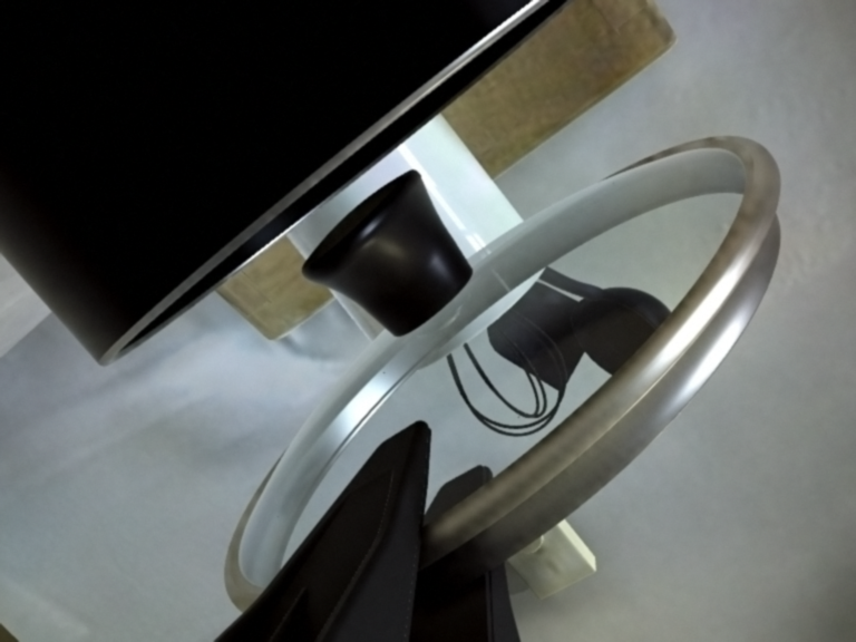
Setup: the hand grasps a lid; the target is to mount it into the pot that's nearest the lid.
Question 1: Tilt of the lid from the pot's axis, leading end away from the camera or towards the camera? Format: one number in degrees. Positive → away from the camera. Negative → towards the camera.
-1.0
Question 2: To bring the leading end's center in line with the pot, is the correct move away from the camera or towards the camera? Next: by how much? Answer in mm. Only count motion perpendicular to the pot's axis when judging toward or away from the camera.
Can't tell exactly from this view: probably between 20 mm towards and 8 mm away. A closer look or another angle would help.
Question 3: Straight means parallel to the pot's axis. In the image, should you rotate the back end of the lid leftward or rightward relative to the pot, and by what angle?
Leftward, 2.0°
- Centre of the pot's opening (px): (371, 158)
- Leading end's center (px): (353, 209)
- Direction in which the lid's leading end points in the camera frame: [-0.64, -0.74, -0.19]
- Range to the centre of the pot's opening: 20.3 cm
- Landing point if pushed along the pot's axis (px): (335, 186)
